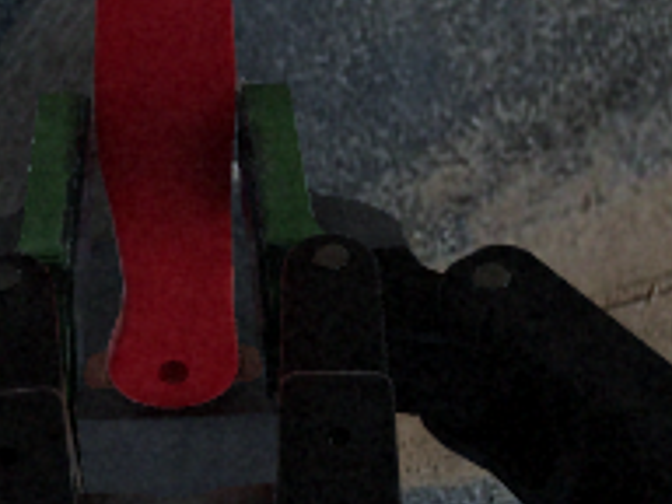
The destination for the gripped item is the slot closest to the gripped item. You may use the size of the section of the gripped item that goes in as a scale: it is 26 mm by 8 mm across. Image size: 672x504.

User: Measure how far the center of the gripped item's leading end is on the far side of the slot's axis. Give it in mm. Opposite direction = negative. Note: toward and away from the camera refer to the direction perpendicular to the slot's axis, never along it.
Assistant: -14.5
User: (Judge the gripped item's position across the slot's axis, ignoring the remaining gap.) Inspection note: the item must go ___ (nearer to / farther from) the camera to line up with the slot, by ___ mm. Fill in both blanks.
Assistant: Farther from, 14.5 mm
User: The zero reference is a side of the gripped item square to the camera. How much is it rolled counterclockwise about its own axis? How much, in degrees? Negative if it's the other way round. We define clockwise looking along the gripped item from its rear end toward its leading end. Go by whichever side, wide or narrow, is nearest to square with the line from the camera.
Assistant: -0.4
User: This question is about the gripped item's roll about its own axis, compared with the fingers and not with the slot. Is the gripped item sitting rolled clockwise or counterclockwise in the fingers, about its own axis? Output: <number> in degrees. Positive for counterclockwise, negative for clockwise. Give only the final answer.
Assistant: -0.2
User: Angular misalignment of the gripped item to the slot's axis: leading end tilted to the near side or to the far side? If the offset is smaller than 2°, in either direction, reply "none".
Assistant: far side
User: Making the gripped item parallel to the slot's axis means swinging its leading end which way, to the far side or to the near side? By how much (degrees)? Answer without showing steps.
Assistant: 23.2° to the near side
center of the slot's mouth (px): (173, 366)
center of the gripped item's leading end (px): (173, 396)
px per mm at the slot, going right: 4.5
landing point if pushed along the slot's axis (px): (174, 400)
